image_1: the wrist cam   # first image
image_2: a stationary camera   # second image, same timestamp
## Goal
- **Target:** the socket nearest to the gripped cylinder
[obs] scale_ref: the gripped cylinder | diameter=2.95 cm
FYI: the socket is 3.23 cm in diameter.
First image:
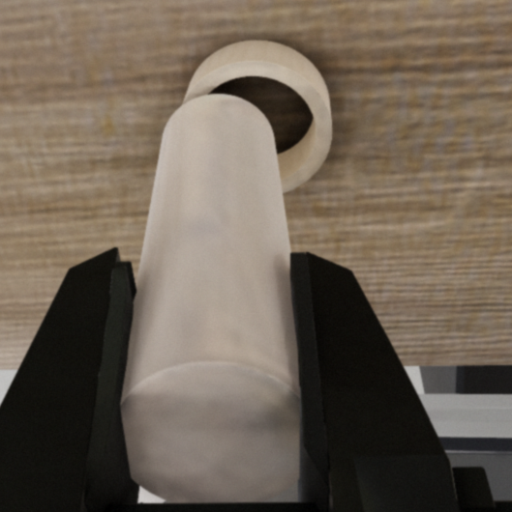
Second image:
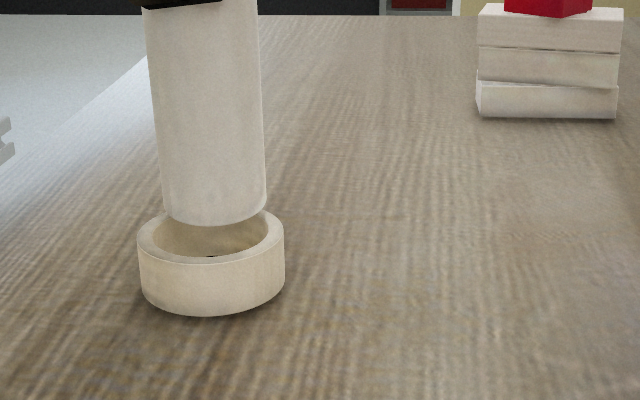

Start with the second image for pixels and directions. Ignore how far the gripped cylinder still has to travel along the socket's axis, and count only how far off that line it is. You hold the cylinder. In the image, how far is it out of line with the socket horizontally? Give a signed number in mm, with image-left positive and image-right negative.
-2.0 mm
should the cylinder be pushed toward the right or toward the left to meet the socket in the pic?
toward the left
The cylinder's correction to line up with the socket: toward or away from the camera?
Toward
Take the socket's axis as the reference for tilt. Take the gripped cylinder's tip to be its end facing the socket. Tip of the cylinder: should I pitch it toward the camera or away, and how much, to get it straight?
Toward, 5.6°
